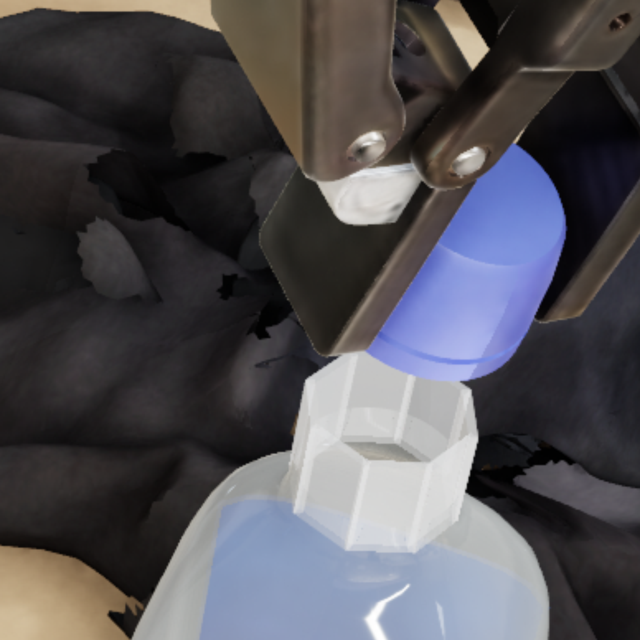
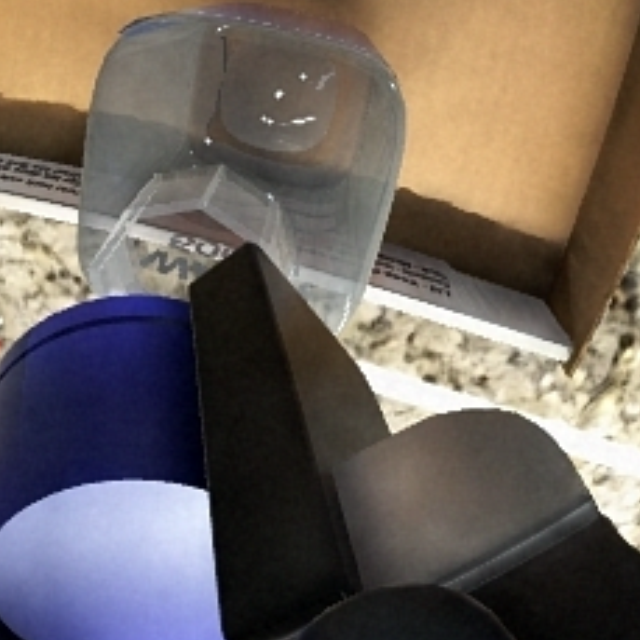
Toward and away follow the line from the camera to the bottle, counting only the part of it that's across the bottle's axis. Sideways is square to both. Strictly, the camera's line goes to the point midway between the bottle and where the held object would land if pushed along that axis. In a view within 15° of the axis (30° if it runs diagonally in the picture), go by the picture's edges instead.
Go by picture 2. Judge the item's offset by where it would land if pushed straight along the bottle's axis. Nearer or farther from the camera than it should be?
farther

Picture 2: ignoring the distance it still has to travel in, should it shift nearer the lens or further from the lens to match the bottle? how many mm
nearer the lens, 3.5 mm

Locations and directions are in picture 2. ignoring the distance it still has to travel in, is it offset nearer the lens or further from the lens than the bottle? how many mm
further from the lens, 3.5 mm

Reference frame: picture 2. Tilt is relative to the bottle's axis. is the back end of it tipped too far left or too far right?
right

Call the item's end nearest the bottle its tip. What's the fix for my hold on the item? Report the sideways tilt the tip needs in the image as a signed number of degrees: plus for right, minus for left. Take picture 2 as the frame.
14.0°

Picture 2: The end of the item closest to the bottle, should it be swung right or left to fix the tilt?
It should be swung right.
